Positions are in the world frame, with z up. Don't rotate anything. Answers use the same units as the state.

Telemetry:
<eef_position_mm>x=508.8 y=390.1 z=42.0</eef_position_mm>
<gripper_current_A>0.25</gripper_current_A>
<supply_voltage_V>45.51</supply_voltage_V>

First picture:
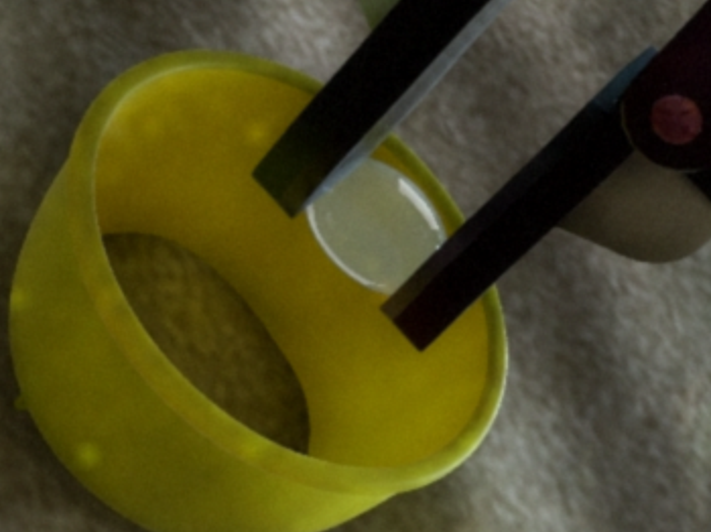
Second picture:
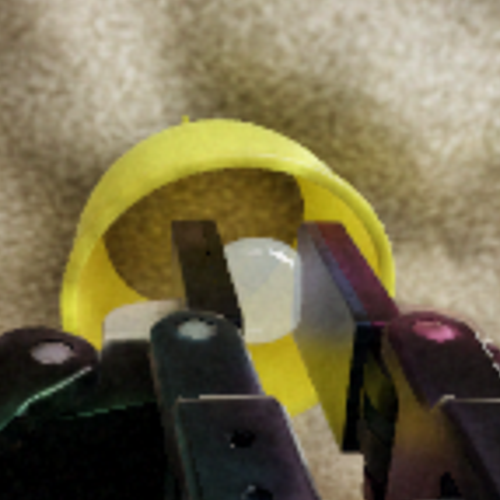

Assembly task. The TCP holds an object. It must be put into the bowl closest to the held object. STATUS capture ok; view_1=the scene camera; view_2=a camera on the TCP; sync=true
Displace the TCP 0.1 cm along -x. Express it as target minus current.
x=-1.0 y=0.0 z=0.0
